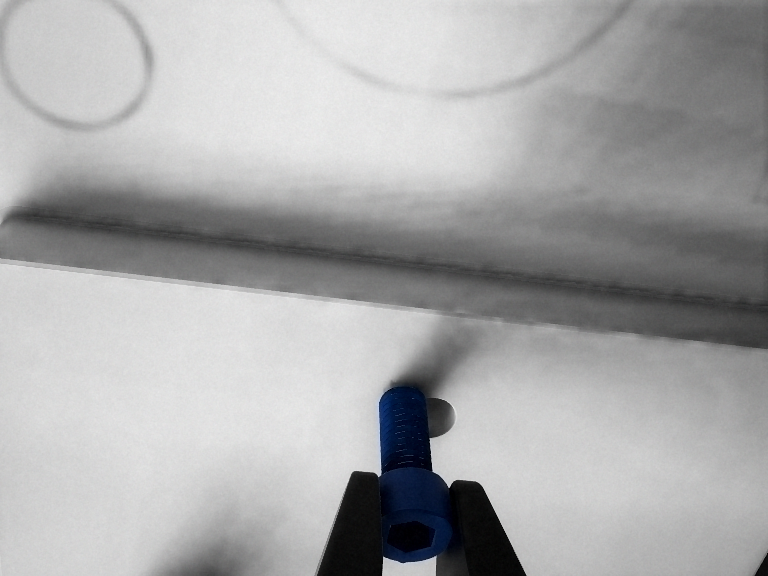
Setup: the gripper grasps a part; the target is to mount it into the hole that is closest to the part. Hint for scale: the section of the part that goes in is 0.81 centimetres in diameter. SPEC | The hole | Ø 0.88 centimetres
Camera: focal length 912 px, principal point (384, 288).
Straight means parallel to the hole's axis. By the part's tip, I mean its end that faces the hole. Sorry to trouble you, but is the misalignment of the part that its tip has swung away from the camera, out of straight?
No
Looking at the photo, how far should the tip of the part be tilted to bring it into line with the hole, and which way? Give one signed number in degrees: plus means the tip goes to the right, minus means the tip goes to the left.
-2°
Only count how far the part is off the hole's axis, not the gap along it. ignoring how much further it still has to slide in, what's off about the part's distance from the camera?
it's too close
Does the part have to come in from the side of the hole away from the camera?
No
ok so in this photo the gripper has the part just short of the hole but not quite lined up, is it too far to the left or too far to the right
too far to the left
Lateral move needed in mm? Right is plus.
4.4 mm
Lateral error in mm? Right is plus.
-4.4 mm
